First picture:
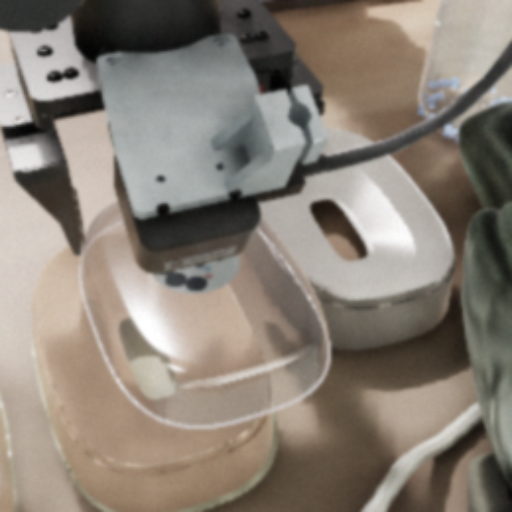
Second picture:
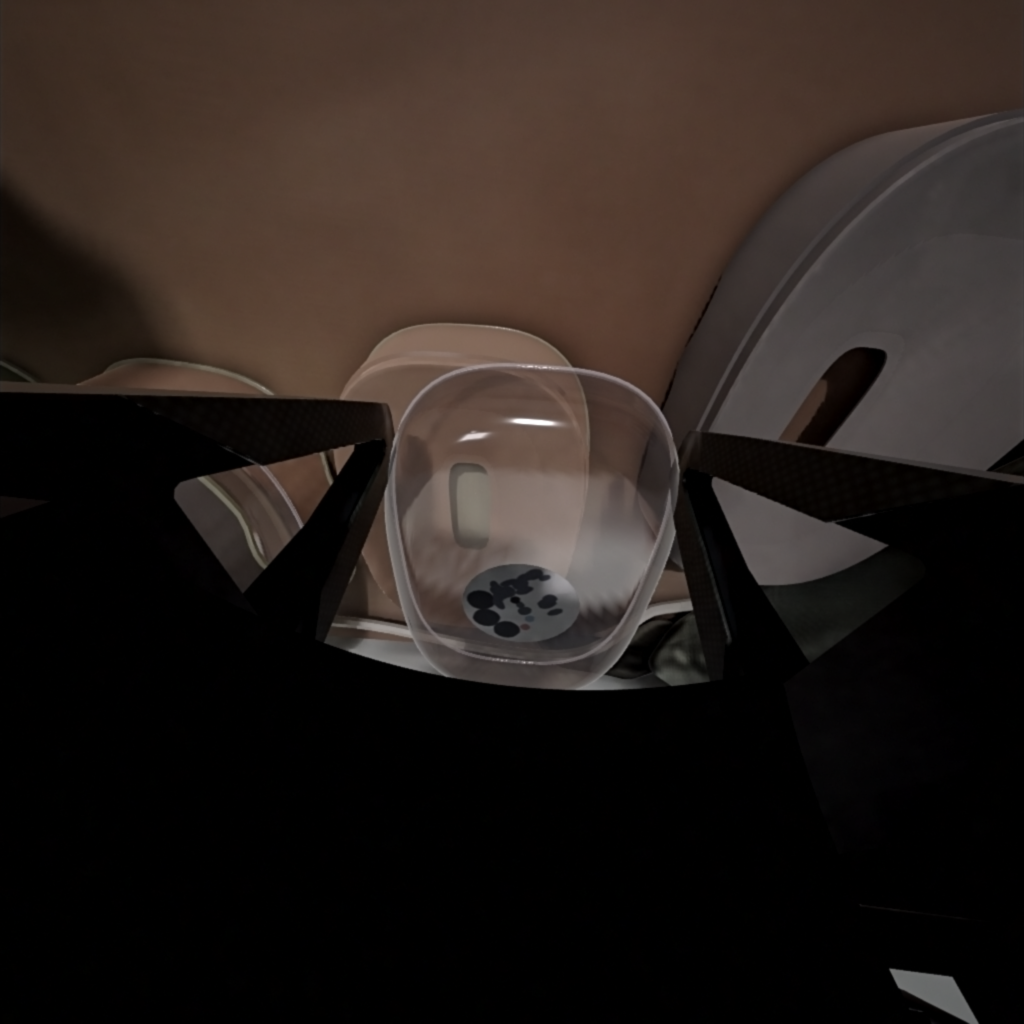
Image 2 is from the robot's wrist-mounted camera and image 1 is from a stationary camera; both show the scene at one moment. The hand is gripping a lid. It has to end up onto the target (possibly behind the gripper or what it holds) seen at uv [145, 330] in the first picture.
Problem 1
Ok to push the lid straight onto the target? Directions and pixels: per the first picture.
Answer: No. Swing the lid's back end 2.1° right and 4.2° to the near side, pivoting on its leading end. Shift the lid 23 mm left and 7 mm to the near side. Then slide it straight on.
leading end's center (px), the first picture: (197, 301)
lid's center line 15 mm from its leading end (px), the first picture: (195, 275)
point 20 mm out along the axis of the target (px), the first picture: (143, 299)
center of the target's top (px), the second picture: (463, 538)
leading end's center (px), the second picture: (522, 559)
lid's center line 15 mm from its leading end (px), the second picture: (521, 589)
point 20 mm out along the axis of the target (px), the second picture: (453, 576)
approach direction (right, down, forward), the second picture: [0.06, -0.63, 0.77]
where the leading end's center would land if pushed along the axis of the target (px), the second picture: (523, 542)
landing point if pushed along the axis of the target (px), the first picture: (197, 315)
